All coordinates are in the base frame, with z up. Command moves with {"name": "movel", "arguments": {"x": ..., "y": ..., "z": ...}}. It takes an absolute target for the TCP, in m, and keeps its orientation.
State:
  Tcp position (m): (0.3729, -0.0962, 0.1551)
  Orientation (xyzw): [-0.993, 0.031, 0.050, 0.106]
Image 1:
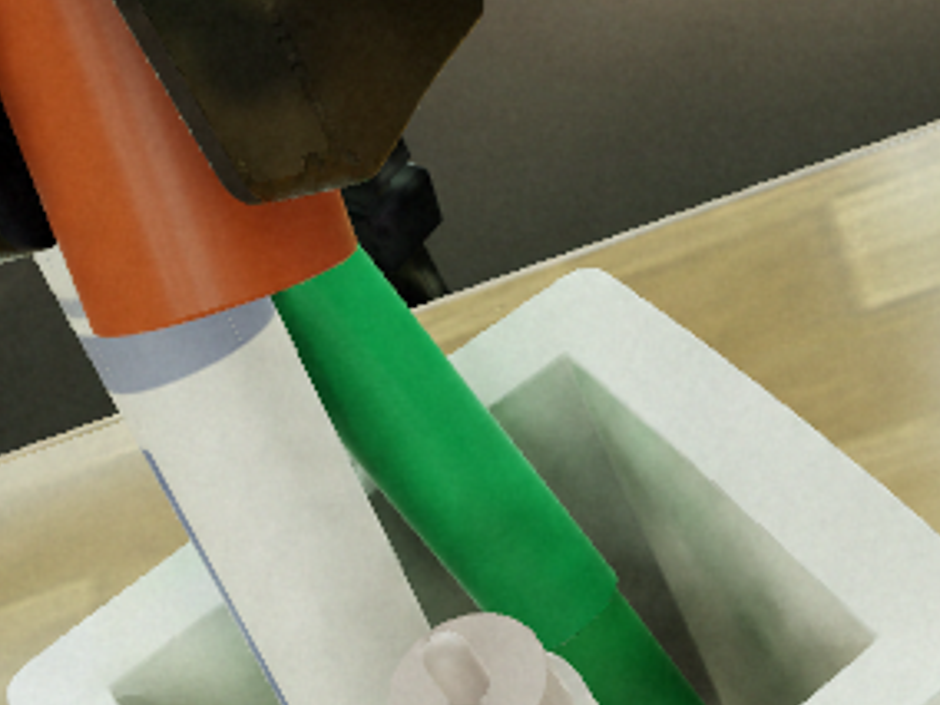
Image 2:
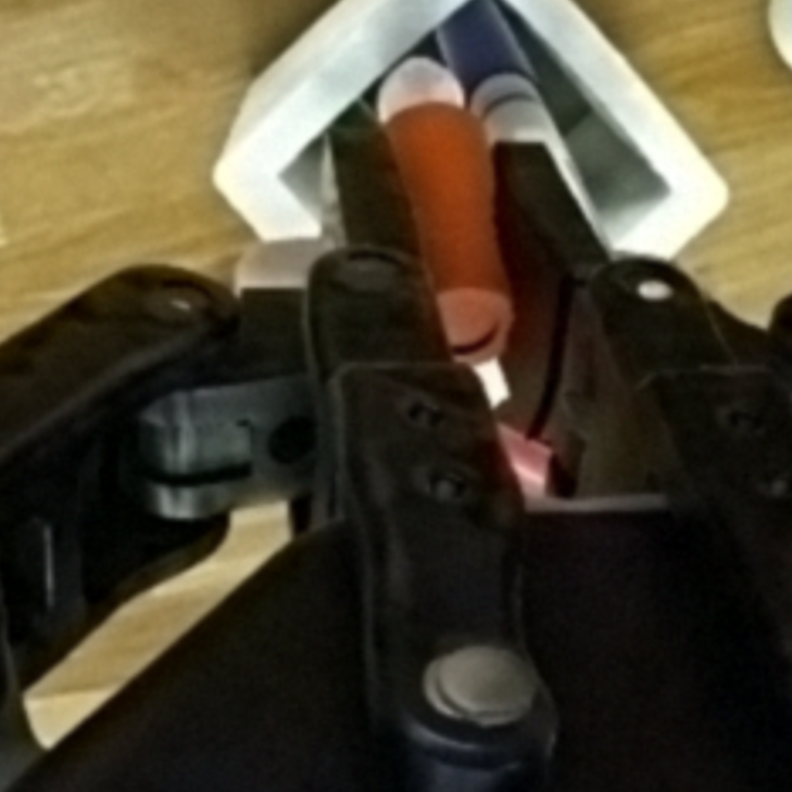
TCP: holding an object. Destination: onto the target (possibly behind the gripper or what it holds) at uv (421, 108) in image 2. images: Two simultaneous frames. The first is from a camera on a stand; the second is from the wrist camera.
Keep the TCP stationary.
{"name": "movel", "arguments": {"x": 0.3729, "y": -0.0962, "z": 0.1551}}

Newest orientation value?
[-0.993, 0.031, 0.050, 0.106]
